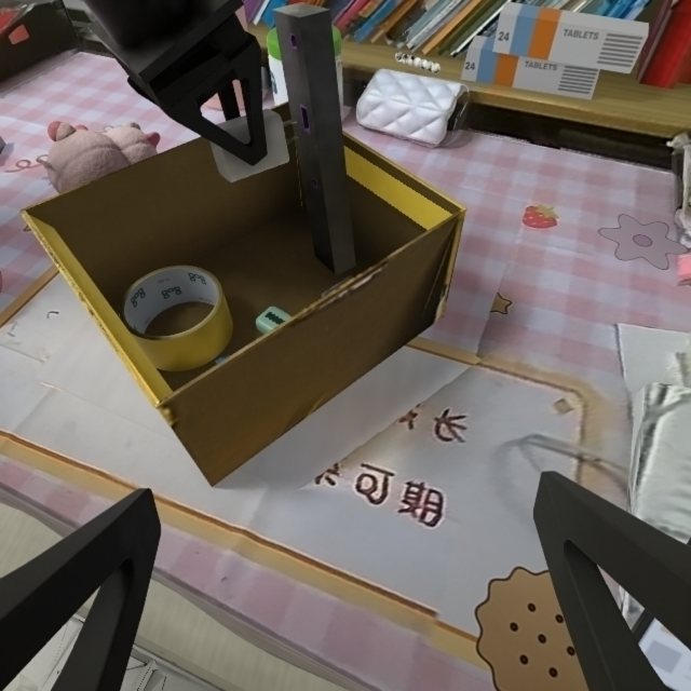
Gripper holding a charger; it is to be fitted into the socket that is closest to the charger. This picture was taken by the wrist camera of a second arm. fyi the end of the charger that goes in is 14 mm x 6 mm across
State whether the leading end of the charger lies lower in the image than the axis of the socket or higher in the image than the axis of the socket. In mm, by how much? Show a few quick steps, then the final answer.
Leading end at (296, 129), socket at (305, 119)
Gap along the axis ≈ 5.0 mm
Pushed straight in, it lands at (302, 127)
Its miss has a component of 6.2 px down in the image
Scale that way ≈ 1.48 px/mm
Offset = 6.2 / 1.48 = 4.2 mm
Answer: 4.2 mm lower

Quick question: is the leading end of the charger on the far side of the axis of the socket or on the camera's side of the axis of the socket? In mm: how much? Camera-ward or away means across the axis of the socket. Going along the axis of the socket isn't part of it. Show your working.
Leading end at (296, 129), socket at (305, 119)
Gap along the axis ≈ 5.0 mm
Pushed straight in, it lands at (302, 127)
Its miss has a component of 5.1 px away from the camera
Scale that way ≈ 0.54 px/mm
Offset = 5.1 / 0.54 = 9.4 mm
Answer: 9.4 mm to the far side

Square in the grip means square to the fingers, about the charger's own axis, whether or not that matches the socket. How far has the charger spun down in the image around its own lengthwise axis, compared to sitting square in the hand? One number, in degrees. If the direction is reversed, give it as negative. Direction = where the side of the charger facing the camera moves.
-6

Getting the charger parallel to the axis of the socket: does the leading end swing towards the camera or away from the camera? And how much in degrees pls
1 deg towards
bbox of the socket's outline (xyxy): [301, 106, 309, 132]
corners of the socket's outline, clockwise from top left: (301, 106), (306, 109), (309, 132), (304, 129)
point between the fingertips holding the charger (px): (248, 153)
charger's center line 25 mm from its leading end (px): (267, 139)
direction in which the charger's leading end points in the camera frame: [0.84, -0.44, 0.33]
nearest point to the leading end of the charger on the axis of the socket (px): (299, 121)
